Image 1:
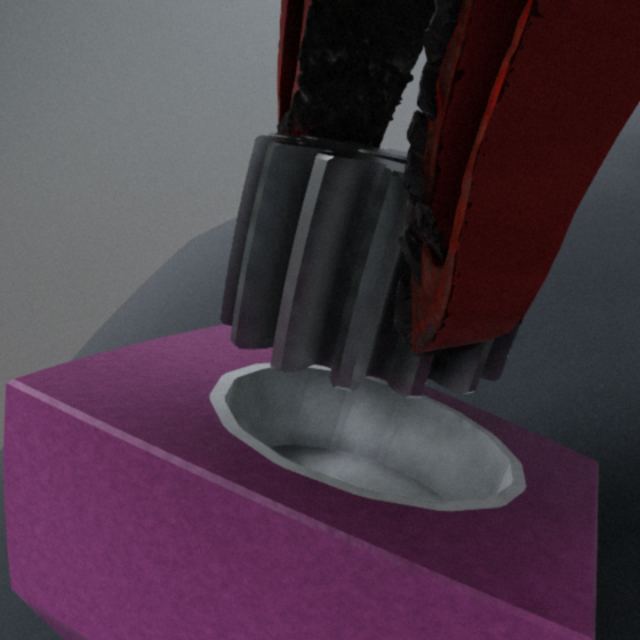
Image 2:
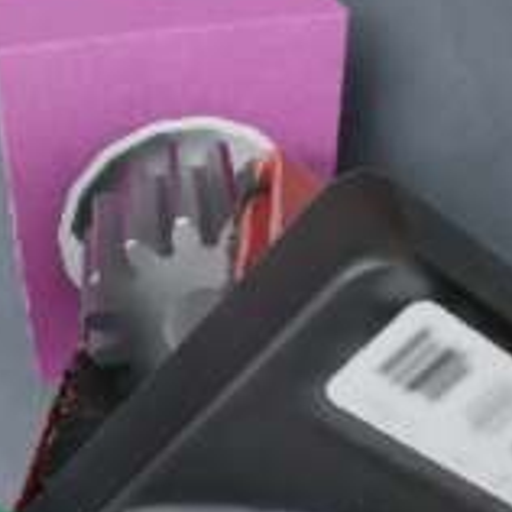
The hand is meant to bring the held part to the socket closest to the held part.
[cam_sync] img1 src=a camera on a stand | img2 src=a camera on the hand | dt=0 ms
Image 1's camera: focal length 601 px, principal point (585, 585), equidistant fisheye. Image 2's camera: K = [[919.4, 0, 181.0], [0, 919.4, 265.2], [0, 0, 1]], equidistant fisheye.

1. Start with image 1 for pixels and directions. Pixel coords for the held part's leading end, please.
(364, 331)
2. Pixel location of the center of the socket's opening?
(373, 422)
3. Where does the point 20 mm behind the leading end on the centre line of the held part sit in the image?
(403, 199)
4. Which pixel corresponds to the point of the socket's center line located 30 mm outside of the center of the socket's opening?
(448, 232)
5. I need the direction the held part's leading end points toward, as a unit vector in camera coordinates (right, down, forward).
[-0.38, 0.72, 0.58]
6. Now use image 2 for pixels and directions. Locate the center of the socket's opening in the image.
(182, 226)
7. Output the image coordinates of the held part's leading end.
(197, 238)
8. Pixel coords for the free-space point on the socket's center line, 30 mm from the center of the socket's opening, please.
(222, 323)
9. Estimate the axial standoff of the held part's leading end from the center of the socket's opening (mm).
12.5 mm
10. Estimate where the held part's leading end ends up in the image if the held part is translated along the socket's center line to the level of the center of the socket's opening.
(181, 202)
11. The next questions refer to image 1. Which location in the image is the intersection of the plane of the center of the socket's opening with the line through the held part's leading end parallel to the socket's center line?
(338, 408)
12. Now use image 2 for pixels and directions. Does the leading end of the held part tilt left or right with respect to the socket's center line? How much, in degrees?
Right, 9 degrees
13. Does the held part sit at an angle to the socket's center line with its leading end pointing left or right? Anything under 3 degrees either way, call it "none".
Right
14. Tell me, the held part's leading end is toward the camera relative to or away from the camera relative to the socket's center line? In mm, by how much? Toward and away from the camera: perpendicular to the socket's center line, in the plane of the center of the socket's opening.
Toward, 5.8 mm
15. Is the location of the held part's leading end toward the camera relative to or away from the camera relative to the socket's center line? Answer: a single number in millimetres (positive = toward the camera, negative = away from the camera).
5.8
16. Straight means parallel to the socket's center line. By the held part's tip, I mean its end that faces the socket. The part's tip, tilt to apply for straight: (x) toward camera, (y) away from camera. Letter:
x
